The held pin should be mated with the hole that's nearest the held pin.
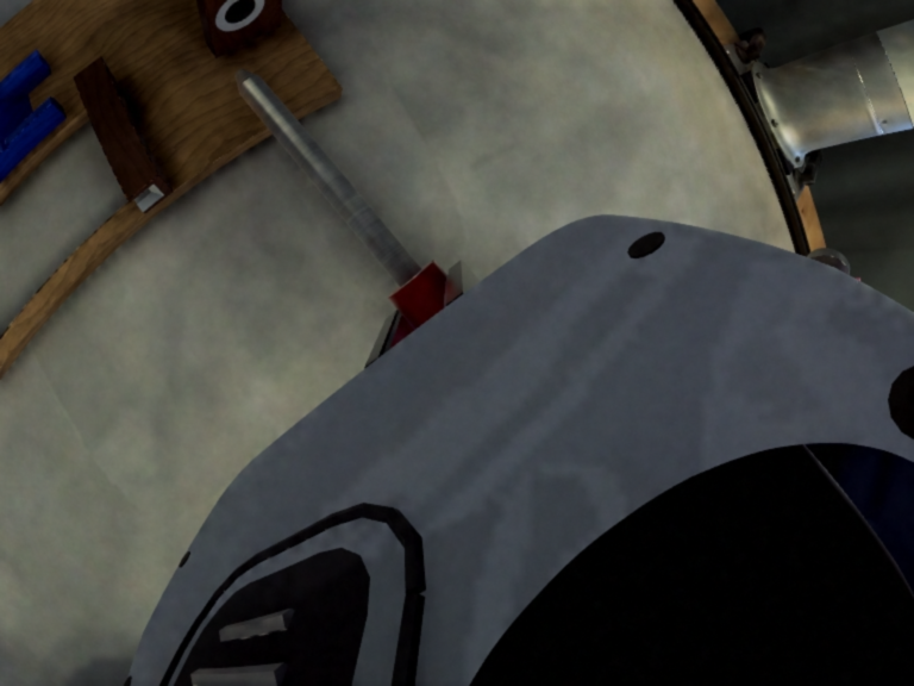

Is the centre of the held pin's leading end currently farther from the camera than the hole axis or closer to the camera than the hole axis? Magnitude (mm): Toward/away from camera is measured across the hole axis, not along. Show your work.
Leading end at [239, 72], hole at [240, 10]
Gap along the axis ≈ 31.0 mm
Pushed straight in, it lands at [206, 23]
Its miss has a component of 9.6 px closer to the camera
Scale that way ≈ 1.52 px/mm
Offset = 9.6 / 1.52 = 6.3 mm
Answer: closer, 6.3 mm

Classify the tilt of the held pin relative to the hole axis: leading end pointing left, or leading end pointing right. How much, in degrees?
left, 4 degrees

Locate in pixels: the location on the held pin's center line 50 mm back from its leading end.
[319, 168]

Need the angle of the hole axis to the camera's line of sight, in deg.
49 degrees

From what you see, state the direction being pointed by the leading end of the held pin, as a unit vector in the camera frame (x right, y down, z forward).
[-0.62, -0.74, -0.26]

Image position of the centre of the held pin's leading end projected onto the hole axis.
[274, 58]
